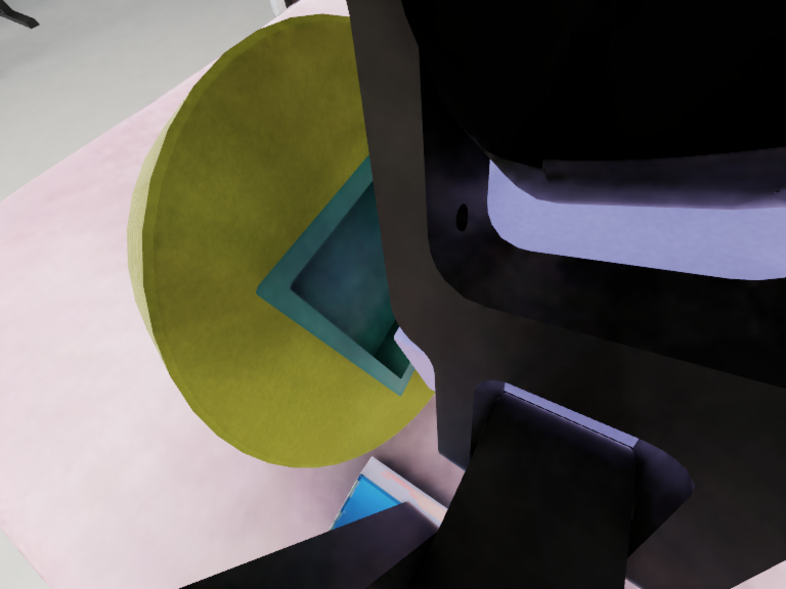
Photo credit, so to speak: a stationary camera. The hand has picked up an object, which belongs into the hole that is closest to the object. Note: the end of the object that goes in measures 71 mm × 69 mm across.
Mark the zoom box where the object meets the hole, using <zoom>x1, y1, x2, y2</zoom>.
<zoom>170, 100, 640, 570</zoom>
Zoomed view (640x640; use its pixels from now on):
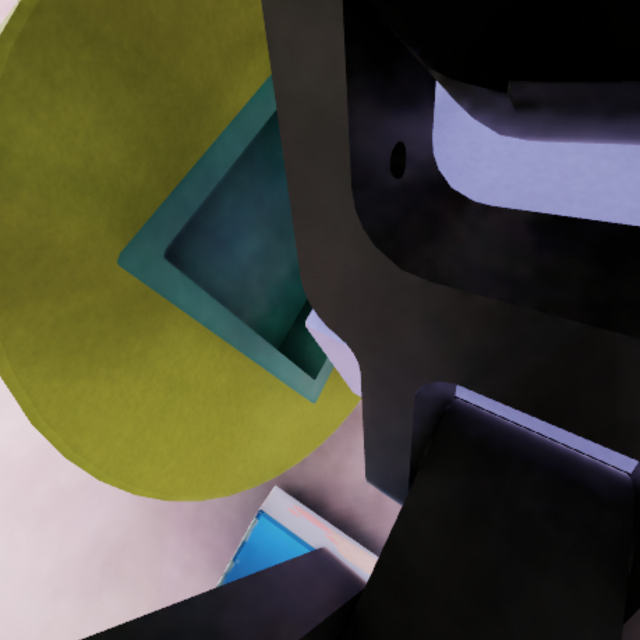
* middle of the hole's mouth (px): (318, 234)
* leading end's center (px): (389, 254)
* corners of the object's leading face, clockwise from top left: (445, 46), (427, 226), (351, 392), (296, 322)
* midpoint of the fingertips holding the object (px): (561, 313)
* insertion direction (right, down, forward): [-0.74, -0.17, 0.65]
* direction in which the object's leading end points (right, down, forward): [-0.85, -0.33, 0.41]
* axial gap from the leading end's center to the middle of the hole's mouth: 23 mm
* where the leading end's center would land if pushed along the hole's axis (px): (323, 242)

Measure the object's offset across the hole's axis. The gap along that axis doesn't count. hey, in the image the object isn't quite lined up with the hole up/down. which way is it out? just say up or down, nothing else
down

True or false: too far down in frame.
True

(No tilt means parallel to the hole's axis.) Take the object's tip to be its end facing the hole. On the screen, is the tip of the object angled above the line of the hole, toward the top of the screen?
Yes

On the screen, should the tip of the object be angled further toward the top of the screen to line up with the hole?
No

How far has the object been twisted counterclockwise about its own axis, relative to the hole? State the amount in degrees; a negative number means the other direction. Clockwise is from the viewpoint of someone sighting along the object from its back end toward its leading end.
2.7

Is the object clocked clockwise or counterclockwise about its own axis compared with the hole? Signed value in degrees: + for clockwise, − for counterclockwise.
-2.7

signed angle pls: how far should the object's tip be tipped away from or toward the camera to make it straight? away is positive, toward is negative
+15.6°

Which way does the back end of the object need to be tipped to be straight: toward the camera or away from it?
The back end needs to be tipped toward the camera.

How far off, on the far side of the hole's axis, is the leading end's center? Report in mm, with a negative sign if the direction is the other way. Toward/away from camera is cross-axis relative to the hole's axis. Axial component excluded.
3

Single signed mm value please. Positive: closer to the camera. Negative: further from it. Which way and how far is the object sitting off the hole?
-3
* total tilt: 17.8°
